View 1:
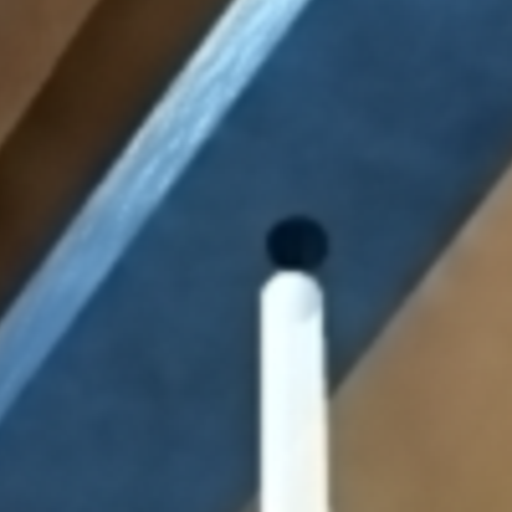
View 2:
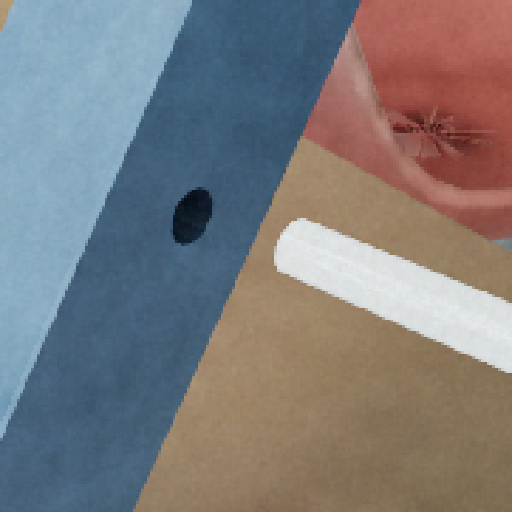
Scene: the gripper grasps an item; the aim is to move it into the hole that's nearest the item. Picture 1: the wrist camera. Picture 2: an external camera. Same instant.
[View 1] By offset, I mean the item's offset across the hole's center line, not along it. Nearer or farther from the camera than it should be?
nearer
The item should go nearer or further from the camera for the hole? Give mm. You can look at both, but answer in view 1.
Further, 2.3 mm.
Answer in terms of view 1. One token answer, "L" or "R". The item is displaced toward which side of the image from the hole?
L
